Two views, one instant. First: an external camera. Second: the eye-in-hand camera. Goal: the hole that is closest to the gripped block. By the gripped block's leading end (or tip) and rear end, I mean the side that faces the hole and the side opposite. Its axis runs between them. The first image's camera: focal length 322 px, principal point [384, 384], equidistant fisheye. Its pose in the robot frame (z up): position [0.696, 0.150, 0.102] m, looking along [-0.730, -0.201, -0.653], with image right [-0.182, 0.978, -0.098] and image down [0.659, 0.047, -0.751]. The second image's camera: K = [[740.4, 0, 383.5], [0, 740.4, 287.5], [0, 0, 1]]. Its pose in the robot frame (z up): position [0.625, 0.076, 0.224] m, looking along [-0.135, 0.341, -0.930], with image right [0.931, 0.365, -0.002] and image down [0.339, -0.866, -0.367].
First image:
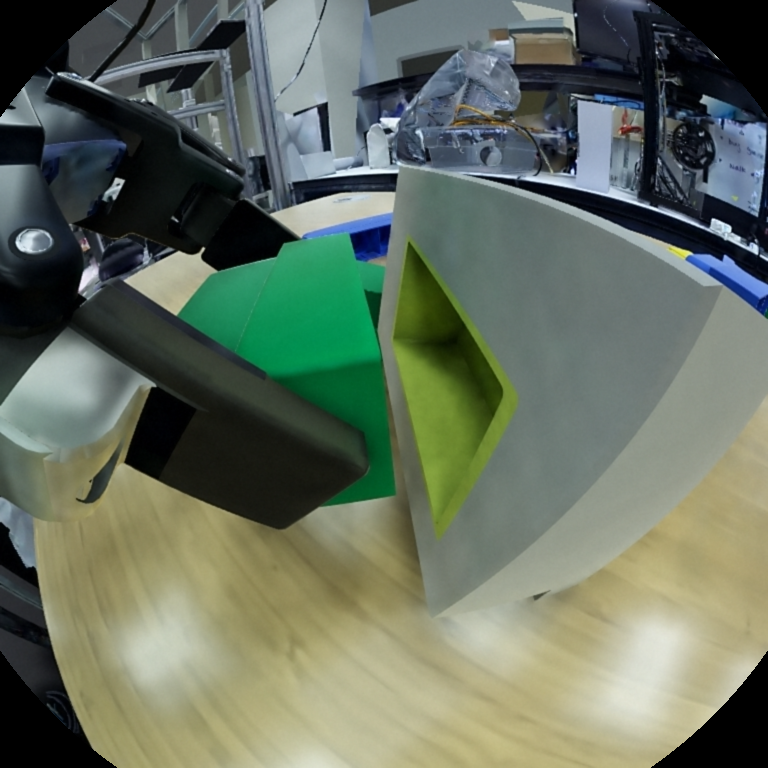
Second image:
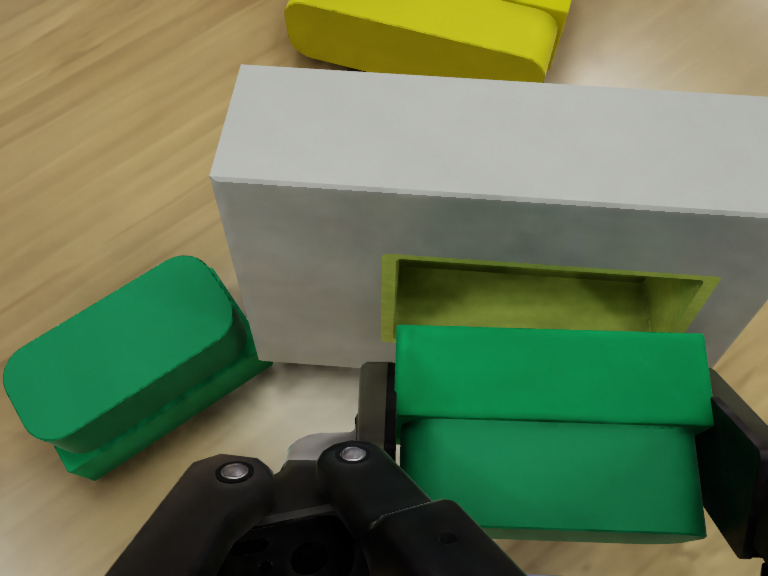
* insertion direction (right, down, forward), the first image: [0.99, 0.02, 0.16]
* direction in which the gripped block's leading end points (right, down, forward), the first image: [0.98, -0.16, 0.06]
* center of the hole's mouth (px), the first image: [422, 353]
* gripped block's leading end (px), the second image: [536, 351]
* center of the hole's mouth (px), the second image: [534, 312]
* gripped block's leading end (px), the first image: [366, 332]
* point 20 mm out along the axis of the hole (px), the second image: [538, 388]
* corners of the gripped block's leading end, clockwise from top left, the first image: [348, 231], [381, 355], [396, 497], [361, 324]
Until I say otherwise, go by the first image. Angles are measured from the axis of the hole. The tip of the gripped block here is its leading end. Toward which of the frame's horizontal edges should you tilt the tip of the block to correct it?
Toward the bottom edge
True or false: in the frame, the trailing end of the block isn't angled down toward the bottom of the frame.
False
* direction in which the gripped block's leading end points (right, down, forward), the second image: [0.03, -0.92, 0.38]
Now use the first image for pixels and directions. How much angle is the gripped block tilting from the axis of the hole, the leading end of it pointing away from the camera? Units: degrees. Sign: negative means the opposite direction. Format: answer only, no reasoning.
-4
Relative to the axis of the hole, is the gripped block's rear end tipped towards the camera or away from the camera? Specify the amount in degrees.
away, 4 deg
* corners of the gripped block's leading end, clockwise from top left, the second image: [396, 323], [705, 333], [655, 375], [395, 367]
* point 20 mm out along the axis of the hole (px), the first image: [334, 350]
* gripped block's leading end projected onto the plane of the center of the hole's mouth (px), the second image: [534, 302]
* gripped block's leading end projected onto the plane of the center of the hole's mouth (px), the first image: [424, 335]
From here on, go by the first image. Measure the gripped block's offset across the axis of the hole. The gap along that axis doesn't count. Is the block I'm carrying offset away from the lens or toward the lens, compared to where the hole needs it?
It's offset toward the lens.
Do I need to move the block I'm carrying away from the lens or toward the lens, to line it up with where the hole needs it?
I need to move it away from the lens.
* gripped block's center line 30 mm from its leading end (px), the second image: [542, 489]
